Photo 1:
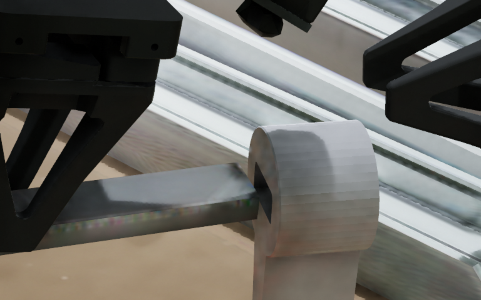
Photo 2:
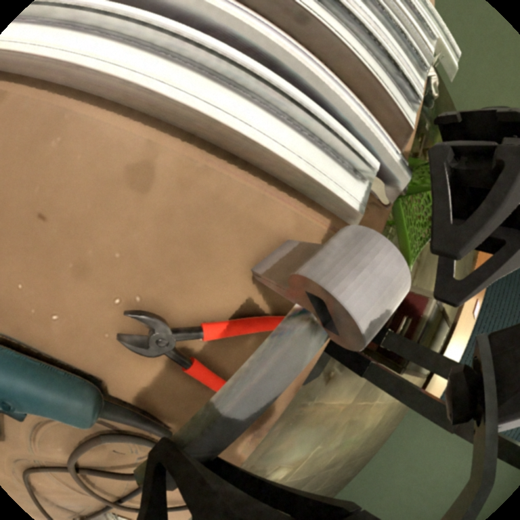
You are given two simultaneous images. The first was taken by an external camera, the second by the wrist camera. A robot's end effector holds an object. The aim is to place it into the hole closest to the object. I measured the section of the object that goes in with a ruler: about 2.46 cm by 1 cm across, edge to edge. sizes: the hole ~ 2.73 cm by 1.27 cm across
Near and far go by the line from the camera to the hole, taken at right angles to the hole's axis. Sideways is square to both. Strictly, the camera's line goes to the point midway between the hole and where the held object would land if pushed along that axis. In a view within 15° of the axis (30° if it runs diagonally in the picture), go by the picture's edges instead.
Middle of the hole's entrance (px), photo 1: [262, 191]
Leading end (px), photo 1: [247, 189]
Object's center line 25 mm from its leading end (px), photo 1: [185, 197]
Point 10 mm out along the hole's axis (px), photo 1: [236, 193]
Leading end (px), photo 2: [314, 321]
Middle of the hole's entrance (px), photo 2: [323, 314]
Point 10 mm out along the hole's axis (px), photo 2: [308, 329]
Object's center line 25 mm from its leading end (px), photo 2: [278, 364]
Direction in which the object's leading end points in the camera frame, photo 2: [0.66, -0.72, 0.22]
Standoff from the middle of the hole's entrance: 5.7 mm
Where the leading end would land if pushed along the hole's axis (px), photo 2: [323, 313]
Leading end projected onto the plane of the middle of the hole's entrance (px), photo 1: [262, 188]

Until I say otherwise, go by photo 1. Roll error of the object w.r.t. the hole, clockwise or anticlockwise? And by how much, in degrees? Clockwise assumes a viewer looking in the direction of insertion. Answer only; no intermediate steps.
Clockwise, 6°

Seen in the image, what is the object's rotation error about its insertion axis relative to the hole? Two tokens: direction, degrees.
clockwise 6

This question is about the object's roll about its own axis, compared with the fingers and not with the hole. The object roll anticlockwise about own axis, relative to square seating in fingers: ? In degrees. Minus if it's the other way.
-9

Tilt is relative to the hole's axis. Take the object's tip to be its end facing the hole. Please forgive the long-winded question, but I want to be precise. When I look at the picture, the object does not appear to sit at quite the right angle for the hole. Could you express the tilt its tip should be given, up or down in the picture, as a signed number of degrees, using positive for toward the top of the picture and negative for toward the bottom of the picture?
-3°

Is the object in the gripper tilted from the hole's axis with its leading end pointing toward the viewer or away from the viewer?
Away

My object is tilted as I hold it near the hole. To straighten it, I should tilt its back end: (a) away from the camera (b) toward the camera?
a

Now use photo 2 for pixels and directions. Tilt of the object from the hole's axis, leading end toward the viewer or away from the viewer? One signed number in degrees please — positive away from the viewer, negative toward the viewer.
-5

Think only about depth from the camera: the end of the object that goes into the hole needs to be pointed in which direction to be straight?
Away from the camera
